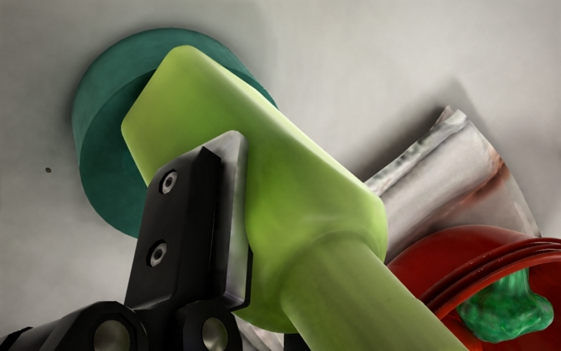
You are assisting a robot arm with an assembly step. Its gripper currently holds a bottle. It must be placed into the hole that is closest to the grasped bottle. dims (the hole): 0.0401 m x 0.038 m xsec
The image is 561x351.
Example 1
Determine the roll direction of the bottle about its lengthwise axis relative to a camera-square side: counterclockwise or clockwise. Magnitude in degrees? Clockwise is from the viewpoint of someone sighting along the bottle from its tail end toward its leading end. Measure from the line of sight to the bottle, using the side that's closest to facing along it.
counterclockwise, 20°
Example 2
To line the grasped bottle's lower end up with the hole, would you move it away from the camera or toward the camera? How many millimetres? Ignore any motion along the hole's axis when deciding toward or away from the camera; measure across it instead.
away, 24 mm
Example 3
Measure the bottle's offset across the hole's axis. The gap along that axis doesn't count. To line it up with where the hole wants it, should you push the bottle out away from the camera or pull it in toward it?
Push out
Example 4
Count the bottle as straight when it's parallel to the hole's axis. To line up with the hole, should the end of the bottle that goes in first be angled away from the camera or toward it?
toward
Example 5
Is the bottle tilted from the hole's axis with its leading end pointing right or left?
left
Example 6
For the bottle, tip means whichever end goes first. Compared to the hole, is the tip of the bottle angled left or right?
Left.
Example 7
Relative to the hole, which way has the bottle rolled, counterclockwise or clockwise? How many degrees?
counterclockwise, 16°
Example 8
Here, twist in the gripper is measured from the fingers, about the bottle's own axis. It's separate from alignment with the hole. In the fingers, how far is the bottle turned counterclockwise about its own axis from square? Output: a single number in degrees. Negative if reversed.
4
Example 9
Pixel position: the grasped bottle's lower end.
(194, 115)
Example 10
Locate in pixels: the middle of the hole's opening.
(190, 161)
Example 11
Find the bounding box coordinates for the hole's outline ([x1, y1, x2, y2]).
[112, 92, 258, 222]
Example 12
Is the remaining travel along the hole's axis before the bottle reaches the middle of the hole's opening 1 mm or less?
no
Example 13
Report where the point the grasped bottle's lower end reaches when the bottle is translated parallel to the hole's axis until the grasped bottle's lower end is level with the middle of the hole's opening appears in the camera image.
(185, 99)
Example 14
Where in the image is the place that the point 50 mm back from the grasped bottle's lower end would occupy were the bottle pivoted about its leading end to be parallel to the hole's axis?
(243, 201)
